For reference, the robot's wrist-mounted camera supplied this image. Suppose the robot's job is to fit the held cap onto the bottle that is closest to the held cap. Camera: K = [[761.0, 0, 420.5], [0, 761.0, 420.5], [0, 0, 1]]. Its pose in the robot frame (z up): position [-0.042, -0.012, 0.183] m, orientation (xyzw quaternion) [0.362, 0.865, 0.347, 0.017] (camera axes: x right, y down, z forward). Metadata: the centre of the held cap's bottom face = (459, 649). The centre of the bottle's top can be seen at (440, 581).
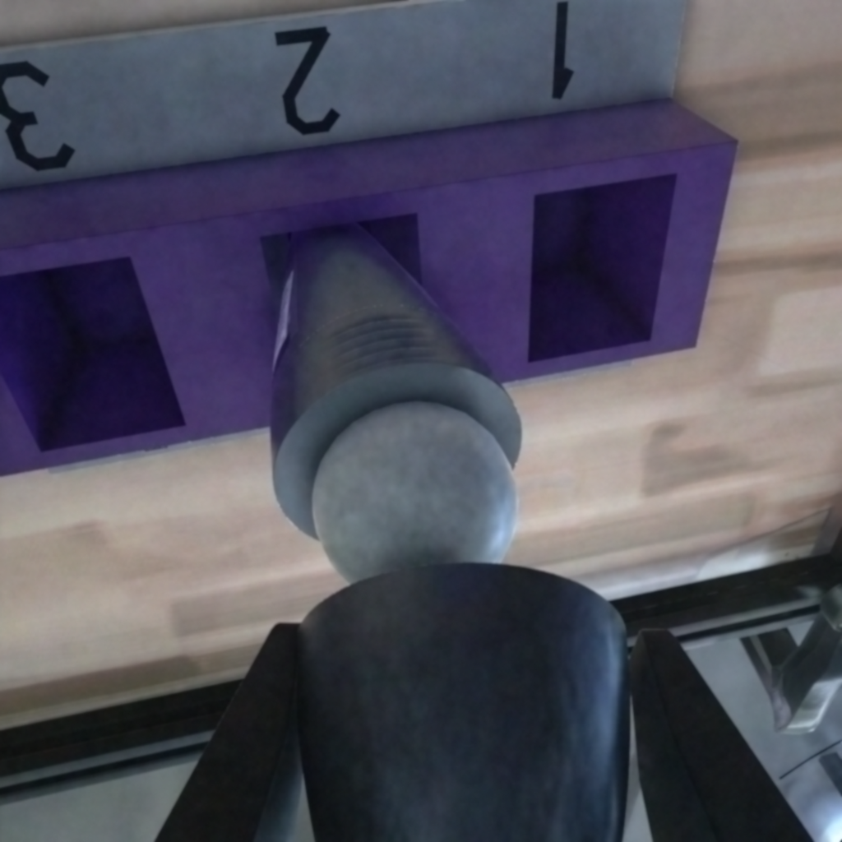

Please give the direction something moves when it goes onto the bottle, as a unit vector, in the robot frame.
[0.00, 0.00, -1.00]
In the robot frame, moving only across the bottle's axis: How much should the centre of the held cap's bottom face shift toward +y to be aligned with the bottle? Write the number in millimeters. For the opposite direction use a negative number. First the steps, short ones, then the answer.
Move to the right ≈ 0.3 mm, along [-0.88, 0.48, 0.00]
Move away from the viewer ≈ -0.6 mm, along [0.48, 0.88, 0.00]
y: 0.3 × 0.48 + -0.6 × 0.88 = -0.4 mm
Answer: -0.4
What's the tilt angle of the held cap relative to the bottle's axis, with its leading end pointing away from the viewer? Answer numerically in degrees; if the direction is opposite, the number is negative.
-6
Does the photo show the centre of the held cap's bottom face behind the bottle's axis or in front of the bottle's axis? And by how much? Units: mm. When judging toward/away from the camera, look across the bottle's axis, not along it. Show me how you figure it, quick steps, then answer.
Leading end at (459, 649), bottle at (440, 581)
Gap along the axis ≈ 11.7 mm
Pushed straight on, it lands at (439, 584)
Its miss has a component of 2.3 px away from the viewer
Scale that way ≈ 4.17 px/mm
Offset = 2.3 / 4.17 = 0.6 mm
Answer: Behind, 0.6 mm
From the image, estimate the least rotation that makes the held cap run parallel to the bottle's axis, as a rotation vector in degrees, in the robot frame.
[-2, -15, 0]
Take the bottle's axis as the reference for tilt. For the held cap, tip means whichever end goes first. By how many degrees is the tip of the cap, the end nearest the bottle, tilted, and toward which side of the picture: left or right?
14° to the right
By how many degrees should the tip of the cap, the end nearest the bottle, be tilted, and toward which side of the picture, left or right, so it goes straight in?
14° to the left
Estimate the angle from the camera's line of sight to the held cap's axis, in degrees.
64°
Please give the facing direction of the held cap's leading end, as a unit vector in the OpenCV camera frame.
[0.00, -0.73, 0.68]
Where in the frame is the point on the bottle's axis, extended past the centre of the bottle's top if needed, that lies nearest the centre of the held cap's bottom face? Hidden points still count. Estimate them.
(460, 646)
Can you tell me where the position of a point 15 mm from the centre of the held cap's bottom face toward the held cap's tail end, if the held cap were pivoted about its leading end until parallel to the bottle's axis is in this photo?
(491, 752)
